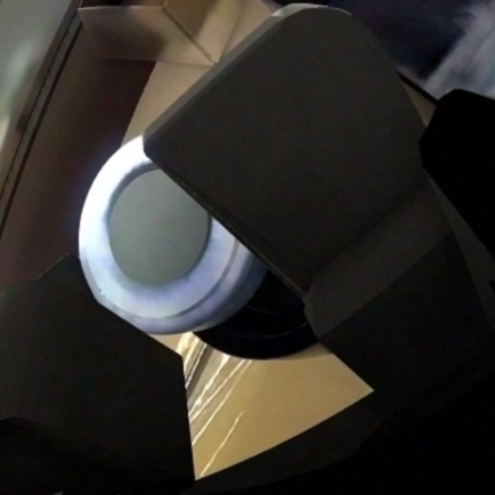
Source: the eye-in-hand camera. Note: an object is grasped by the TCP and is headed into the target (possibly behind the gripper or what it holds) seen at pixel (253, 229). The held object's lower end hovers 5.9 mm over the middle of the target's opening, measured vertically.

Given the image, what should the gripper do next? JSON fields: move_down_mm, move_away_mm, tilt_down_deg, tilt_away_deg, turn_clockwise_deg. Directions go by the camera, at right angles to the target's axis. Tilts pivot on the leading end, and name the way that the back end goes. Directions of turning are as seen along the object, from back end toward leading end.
{"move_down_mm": -7.4, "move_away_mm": -20.8, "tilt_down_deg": 1, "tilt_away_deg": 10, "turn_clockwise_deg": 0}
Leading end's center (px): [180, 233]
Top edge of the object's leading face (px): [208, 141]
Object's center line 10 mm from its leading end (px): [162, 228]
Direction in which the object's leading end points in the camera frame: [0.51, 0.23, 0.83]
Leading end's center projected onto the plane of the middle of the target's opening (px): [192, 236]
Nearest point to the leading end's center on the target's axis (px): [243, 225]
